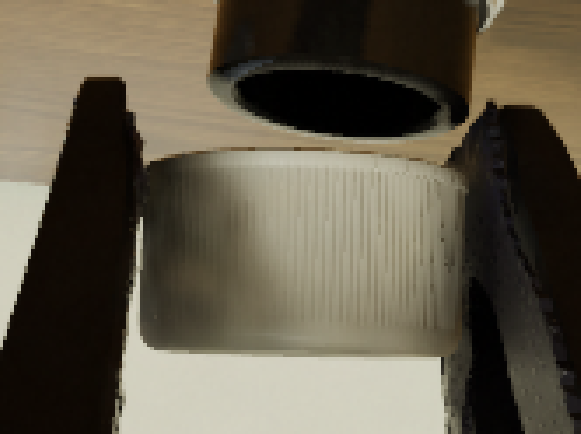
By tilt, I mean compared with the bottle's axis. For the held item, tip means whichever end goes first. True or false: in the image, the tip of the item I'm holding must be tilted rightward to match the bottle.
True

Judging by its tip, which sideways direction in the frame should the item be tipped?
Right

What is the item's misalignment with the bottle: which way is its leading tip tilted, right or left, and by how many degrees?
Left, 5 degrees

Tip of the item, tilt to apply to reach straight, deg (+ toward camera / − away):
-5°

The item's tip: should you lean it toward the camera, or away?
away

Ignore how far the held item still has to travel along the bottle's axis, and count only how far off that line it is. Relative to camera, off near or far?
Far

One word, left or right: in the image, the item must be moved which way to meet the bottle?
right

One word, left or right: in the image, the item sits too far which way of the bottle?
left
